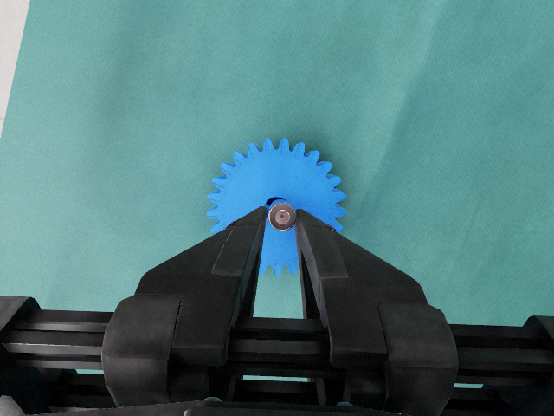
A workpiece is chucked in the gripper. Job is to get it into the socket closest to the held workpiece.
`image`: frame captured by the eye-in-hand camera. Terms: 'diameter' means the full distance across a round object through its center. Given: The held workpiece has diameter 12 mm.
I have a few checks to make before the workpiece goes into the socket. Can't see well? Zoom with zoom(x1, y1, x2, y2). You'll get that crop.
zoom(240, 170, 340, 270)
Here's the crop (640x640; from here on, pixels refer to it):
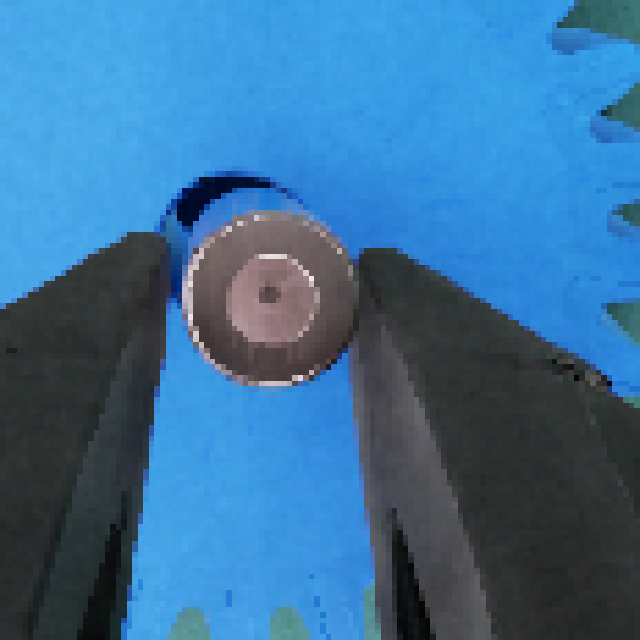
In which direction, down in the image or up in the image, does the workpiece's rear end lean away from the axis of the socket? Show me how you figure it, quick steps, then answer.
Leading end at (254, 254)
50 mm back along its center line: (271, 300)
If it were straight, that would be at (270, 368)
The difference has a component of 68.1 px up in the image
At about 14.88 px/mm, that's 68.1 / 14.88 = 4.6 mm
Its rear end leans asin(4.6 / 50) = 5° that way, so its leading end points down in the image
=> up
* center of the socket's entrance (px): (235, 249)
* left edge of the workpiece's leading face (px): (187, 254)
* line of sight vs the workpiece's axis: 4°
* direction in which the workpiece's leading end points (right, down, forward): [-0.01, -0.05, 1.00]
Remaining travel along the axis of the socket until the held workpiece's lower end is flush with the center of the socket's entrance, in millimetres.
Unclear when looking along the axis: probably 0 to 15 mm. A look from the side would help.
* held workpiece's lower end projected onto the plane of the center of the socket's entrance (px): (254, 248)
